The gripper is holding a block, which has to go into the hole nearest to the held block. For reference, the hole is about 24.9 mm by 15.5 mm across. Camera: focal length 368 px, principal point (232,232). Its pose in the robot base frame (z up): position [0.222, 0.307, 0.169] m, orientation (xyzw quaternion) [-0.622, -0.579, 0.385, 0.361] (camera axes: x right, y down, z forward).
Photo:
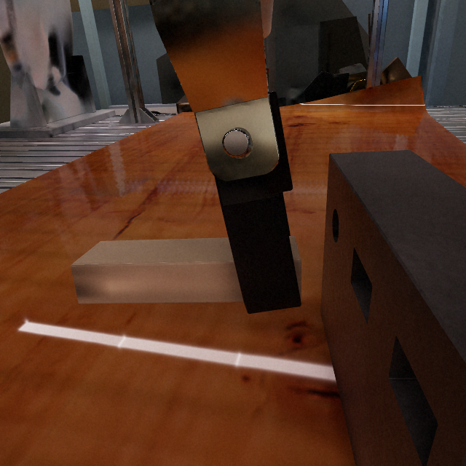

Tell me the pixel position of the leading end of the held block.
(298,266)
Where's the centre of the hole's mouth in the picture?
(360,283)
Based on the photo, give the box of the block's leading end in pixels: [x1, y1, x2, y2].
[295, 235, 301, 302]
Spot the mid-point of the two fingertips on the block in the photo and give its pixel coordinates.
(271,273)
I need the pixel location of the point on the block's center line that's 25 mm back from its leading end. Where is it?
(226,267)
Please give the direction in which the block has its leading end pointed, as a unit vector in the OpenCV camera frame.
[1.00, -0.03, -0.09]
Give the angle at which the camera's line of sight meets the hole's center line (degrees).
76
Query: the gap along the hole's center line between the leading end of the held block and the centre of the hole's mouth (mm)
21.4
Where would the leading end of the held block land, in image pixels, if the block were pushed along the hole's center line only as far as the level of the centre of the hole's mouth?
(361,265)
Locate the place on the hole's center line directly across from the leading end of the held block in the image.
(297,284)
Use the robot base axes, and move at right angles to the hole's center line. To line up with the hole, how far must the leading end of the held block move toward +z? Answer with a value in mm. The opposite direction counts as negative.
-6.8
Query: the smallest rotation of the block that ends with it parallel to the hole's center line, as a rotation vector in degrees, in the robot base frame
[0, 0, 0]
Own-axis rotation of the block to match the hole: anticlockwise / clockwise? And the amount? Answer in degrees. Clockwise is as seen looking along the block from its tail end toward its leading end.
8° clockwise
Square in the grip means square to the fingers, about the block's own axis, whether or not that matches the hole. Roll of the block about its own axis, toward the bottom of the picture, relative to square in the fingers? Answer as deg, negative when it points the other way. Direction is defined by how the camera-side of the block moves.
0
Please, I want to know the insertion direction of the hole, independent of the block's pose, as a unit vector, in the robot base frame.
[0.10, 1.00, 0.00]
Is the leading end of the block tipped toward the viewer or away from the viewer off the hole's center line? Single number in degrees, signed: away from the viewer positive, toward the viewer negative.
0
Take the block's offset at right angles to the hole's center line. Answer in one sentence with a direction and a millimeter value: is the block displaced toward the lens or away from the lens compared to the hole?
It is displaced 3.0 mm toward the lens.
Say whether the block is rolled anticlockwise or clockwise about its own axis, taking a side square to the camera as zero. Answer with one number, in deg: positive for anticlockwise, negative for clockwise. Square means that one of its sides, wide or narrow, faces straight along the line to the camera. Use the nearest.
-24
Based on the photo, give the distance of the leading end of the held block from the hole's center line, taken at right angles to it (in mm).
6.9
